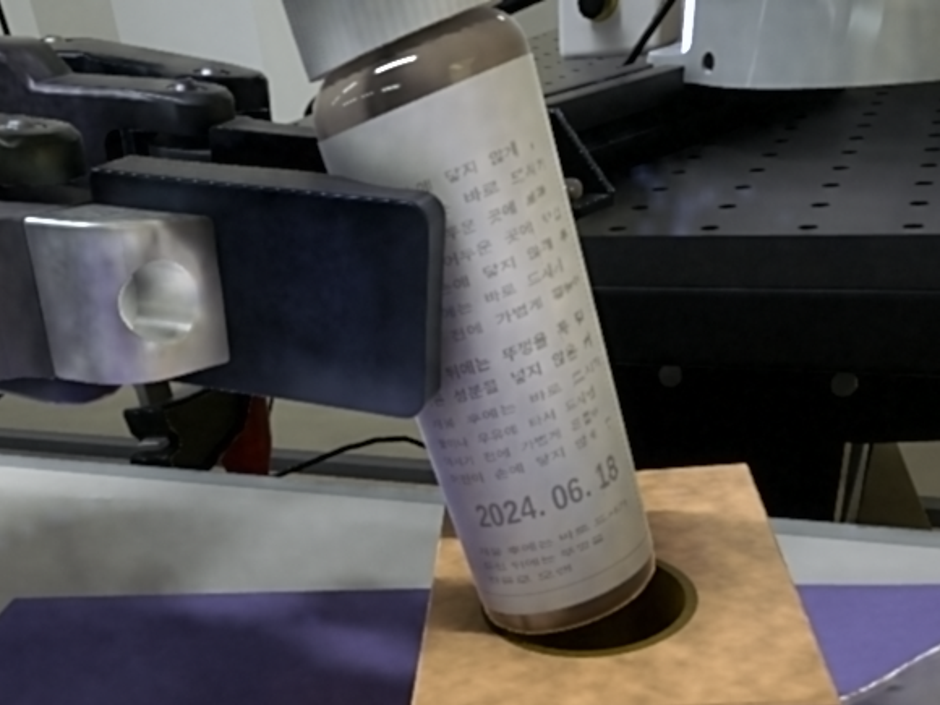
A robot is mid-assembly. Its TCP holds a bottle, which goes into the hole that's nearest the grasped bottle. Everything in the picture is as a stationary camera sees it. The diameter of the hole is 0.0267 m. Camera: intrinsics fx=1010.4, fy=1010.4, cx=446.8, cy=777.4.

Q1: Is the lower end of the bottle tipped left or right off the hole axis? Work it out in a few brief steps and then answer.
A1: Lower end at (571, 592)
50 mm back along its center line: (451, 192)
If it were straight, that would be at (560, 170)
The difference has a component of 111.7 px left
At about 9.34 px/mm, that's 111.7 / 9.34 = 12.0 mm
Its rear end leans asin(12.0 / 50) = 14° that way, so its lower end points right
=> right
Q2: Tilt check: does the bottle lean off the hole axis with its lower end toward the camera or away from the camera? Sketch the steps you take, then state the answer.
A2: If it were straight, the bottle would be seen about 61° from end-on
It's seen about 66° from end-on
Its rear end leans 66 - 61 = 5° away from the camera, so its lower end points toward the camera
=> toward
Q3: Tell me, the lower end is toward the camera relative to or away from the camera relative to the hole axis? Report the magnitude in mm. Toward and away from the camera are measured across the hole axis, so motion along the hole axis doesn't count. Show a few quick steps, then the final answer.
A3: Lower end at (571, 592), hole at (587, 599)
Gap along the axis ≈ 2.5 mm
Pushed straight in, it lands at (572, 609)
Its miss has a component of 9.2 px toward the camera
Scale that way ≈ 3.66 px/mm
Offset = 9.2 / 3.66 = 2.5 mm
=> toward, 2.5 mm
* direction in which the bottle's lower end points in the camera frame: [0.33, 0.78, 0.53]
